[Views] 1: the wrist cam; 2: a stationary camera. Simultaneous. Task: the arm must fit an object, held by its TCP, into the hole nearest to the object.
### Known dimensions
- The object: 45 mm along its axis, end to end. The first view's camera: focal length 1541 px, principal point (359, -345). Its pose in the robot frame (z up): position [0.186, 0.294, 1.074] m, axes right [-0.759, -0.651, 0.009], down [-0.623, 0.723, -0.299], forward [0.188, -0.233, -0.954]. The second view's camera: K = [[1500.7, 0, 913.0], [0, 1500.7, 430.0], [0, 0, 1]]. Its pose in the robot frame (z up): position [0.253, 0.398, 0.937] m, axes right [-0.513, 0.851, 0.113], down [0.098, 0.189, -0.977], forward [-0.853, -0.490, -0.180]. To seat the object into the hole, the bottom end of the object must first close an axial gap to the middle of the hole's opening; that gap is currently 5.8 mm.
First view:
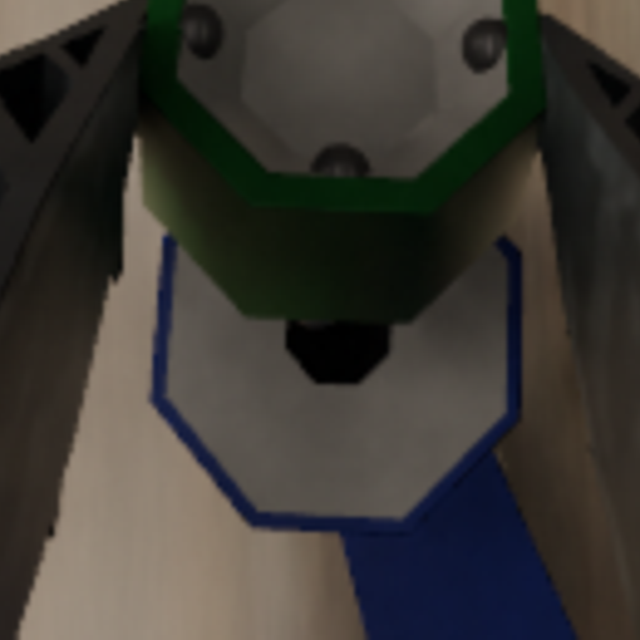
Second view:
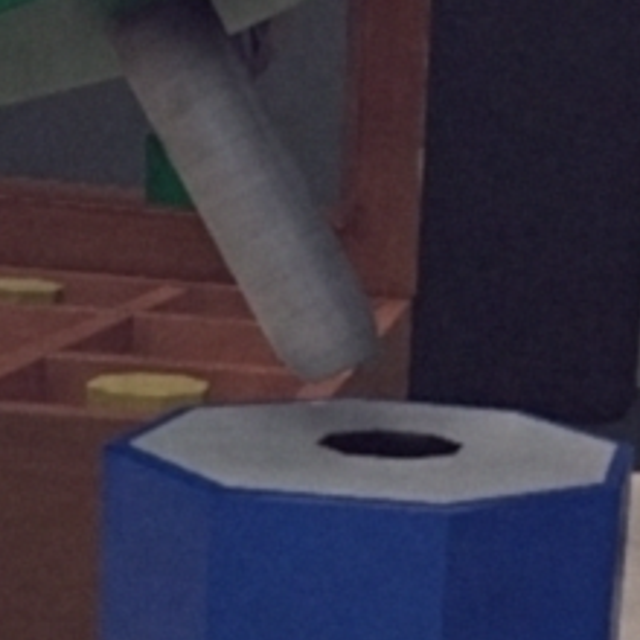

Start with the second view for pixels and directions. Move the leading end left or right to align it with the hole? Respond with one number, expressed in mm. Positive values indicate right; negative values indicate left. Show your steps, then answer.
Leading end at (346, 371), hole at (391, 443)
Gap along the axis ≈ 5.8 mm
Pushed straight in, it lands at (343, 447)
Its miss has a component of 48.2 px left
Scale that way ≈ 14.04 px/mm
Offset = 48.2 / 14.04 = 3.4 mm
Answer: +3.4
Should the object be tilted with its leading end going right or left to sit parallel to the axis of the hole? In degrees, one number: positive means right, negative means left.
-29
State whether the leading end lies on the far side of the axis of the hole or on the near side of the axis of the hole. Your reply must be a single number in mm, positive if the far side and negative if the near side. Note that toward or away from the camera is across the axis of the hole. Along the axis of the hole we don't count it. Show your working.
Leading end at (346, 371), hole at (391, 443)
Gap along the axis ≈ 5.8 mm
Pushed straight in, it lands at (343, 447)
Its miss has a component of 5.0 px to the near side
Scale that way ≈ 2.86 px/mm
Offset = 5.0 / 2.86 = 1.7 mm
Answer: -1.7
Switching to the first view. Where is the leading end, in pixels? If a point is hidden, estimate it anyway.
(315, 298)
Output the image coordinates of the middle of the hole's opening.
(339, 327)
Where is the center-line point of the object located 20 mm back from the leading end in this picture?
(326, 192)
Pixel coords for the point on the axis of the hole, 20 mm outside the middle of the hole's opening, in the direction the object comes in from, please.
(338, 354)
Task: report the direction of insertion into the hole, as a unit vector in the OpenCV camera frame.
[-0.01, 0.30, 0.95]
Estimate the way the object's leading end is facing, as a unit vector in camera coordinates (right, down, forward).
[-0.07, 0.74, 0.67]
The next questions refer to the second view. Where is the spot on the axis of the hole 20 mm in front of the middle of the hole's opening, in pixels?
(405, 181)
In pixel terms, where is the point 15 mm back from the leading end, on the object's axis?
(247, 184)
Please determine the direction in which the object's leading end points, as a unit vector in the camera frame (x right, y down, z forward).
[0.41, 0.89, 0.19]
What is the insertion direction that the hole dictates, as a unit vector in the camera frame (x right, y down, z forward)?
[-0.11, 0.98, 0.18]
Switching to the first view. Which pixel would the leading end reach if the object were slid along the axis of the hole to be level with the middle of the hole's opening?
(316, 293)
